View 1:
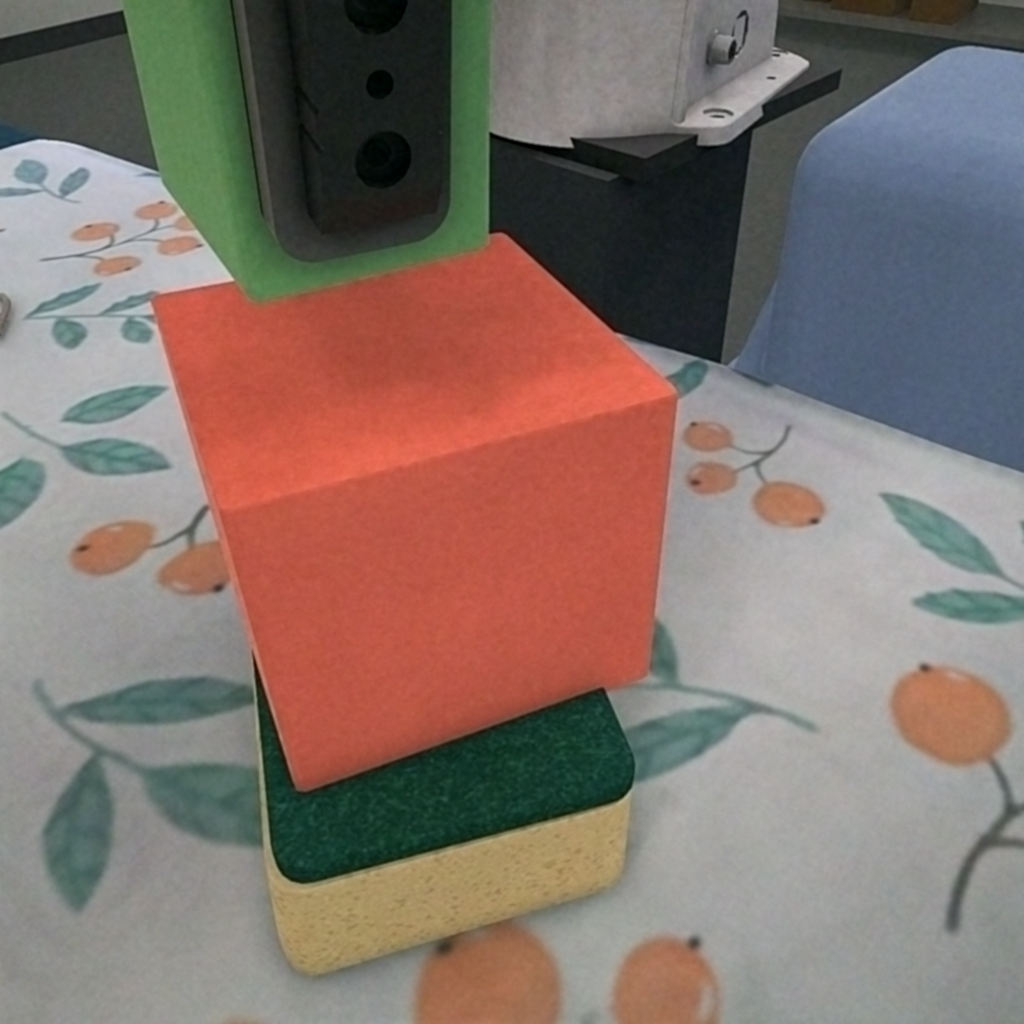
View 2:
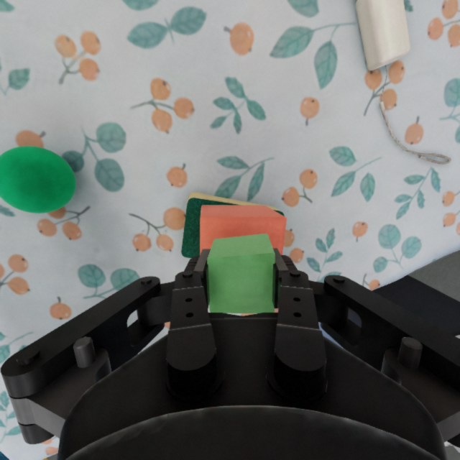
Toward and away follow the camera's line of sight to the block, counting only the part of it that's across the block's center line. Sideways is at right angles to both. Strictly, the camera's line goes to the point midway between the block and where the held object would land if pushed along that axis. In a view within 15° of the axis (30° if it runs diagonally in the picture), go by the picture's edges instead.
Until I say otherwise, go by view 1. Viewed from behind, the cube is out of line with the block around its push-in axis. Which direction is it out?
Counterclockwise

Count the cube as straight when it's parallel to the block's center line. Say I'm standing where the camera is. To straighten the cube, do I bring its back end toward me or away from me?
Away

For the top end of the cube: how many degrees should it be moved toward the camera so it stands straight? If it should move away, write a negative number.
-7.1°

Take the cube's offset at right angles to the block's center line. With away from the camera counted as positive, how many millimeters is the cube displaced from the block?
-7.2 mm

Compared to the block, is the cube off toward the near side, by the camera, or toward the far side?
Toward the near side, 7.2 mm.

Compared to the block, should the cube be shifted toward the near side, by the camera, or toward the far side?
Toward the far side, 7.2 mm.

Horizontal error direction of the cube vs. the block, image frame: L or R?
L

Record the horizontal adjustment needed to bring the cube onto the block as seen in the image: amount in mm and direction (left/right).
8.2 mm right
